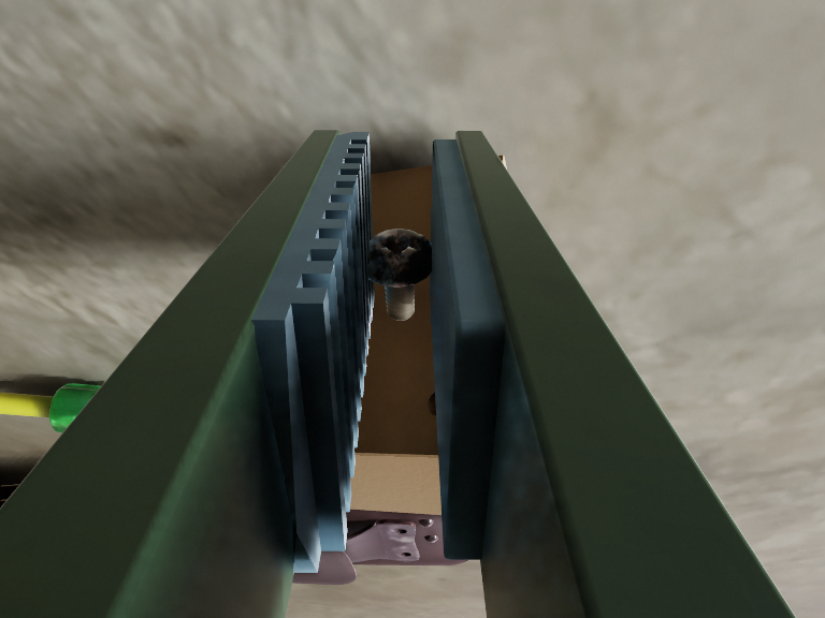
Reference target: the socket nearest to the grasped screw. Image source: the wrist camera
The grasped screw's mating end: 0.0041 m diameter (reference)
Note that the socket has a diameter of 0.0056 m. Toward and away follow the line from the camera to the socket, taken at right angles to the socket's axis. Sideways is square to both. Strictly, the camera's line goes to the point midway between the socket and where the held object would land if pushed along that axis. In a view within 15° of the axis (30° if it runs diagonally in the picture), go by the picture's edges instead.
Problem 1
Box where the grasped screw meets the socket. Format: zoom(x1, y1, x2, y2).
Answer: zoom(270, 220, 520, 470)
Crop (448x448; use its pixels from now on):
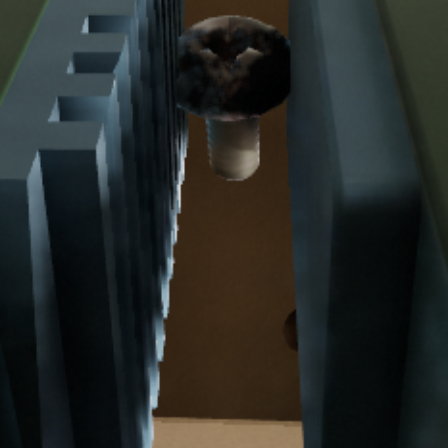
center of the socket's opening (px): [310, 327]
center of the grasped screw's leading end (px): [234, 163]
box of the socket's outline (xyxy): [282, 303, 337, 352]
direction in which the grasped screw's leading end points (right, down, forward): [0.02, 0.66, 0.75]
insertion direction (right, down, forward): [0.29, 0.63, 0.72]
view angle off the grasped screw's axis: 41 degrees
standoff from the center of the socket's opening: 24.0 mm
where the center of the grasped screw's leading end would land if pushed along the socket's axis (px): [307, 314]
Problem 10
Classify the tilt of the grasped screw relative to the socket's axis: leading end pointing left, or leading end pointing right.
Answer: left
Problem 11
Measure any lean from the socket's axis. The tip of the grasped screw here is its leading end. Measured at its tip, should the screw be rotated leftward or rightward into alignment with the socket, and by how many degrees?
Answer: Rightward, 15°
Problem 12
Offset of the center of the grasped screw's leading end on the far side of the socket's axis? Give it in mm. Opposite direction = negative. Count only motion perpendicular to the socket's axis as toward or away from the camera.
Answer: 1.6
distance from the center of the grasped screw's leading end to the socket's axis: 1.6 mm
